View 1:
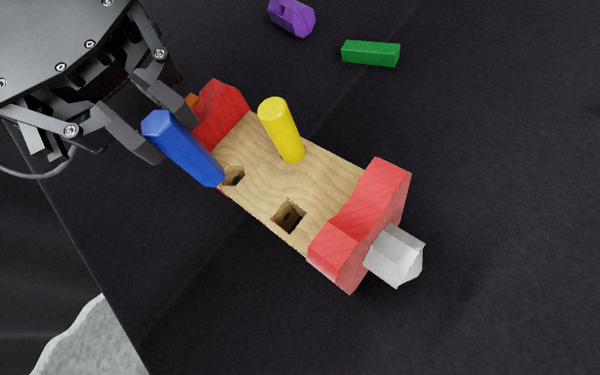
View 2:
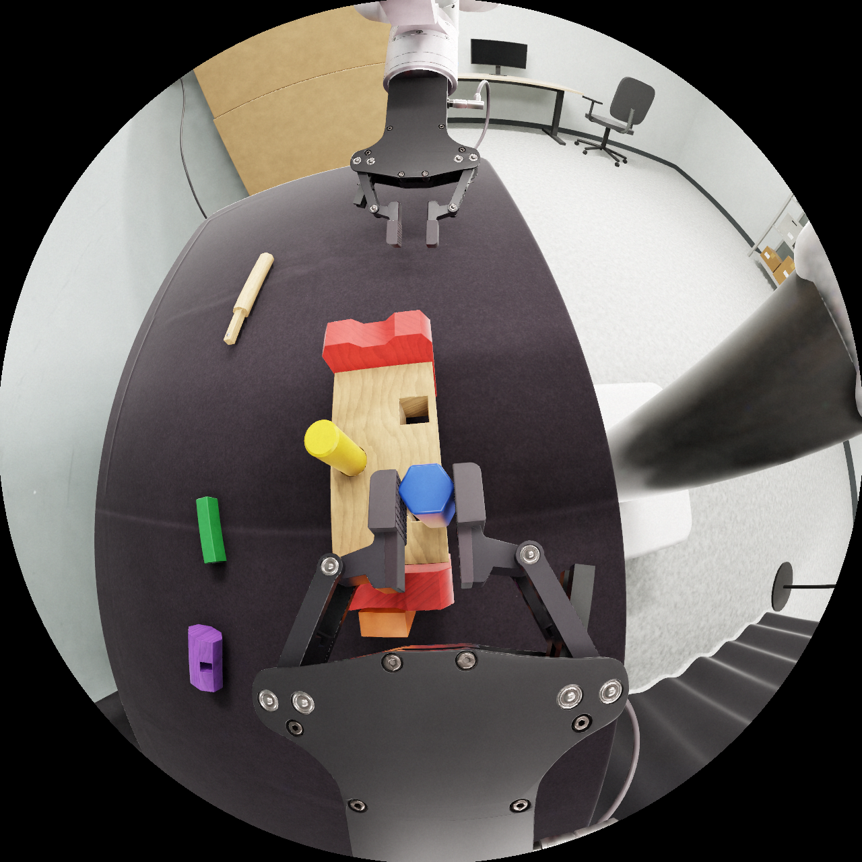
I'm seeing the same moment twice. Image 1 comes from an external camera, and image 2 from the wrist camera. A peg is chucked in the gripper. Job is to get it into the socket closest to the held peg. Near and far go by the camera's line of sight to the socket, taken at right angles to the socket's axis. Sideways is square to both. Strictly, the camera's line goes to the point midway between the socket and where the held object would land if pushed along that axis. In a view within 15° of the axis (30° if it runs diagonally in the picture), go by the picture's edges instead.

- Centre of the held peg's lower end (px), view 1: [213, 176]
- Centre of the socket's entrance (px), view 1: [232, 175]
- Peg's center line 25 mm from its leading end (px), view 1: [191, 156]
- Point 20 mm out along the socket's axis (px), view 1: [215, 158]
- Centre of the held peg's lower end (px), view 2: [437, 511]
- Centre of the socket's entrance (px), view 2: [420, 505]
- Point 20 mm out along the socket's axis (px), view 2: [415, 501]
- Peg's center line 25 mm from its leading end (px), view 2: [433, 503]
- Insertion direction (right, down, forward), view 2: [0.05, 0.32, 0.95]
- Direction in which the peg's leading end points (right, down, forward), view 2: [0.08, 0.39, 0.92]
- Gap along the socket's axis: 7 mm
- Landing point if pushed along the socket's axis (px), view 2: [437, 512]
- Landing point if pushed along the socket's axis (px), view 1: [219, 181]
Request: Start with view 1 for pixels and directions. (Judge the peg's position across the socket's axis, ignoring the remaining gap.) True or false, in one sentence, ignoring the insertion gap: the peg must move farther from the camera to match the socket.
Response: False, it must not move farther from the camera.
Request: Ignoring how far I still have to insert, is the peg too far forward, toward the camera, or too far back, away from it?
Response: It's too far back.
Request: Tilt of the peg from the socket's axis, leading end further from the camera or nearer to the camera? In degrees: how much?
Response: Further, 4°
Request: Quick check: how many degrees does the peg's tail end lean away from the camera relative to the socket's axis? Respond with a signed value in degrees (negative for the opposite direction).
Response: -4
